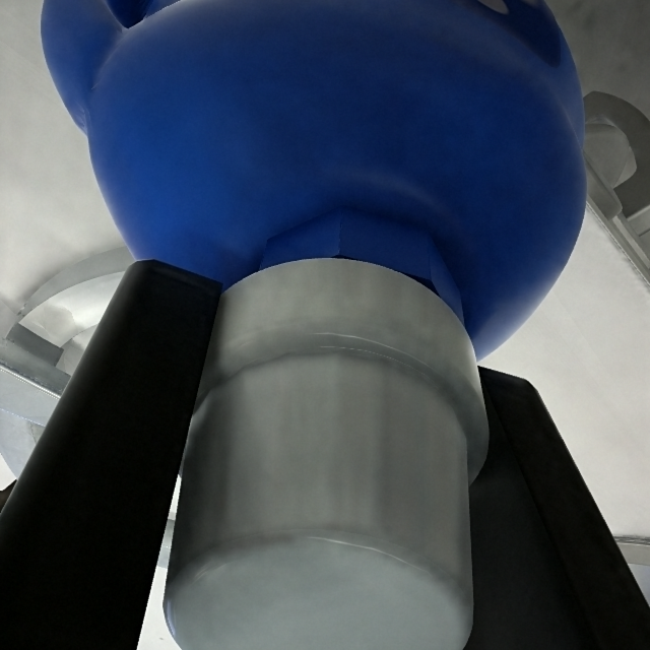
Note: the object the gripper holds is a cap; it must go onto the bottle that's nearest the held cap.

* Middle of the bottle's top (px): [350, 353]
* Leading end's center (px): [330, 377]
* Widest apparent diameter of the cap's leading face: 290 px
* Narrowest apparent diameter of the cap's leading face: 219 px
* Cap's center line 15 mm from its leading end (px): [321, 518]
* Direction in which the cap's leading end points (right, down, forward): [0.05, -0.60, 0.80]
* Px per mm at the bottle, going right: 11.7
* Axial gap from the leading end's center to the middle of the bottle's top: 1 mm
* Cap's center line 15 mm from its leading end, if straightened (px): [320, 519]
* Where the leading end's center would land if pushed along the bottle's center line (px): [330, 371]
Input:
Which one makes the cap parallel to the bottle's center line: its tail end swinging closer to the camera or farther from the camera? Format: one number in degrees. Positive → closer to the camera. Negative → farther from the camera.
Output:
0
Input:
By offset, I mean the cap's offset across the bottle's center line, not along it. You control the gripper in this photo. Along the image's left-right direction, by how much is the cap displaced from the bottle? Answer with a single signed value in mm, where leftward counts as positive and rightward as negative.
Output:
+2 mm
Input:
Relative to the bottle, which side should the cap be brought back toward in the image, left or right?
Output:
Right
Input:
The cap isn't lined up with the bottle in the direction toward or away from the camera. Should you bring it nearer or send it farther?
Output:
Nearer
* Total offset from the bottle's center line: 3 mm
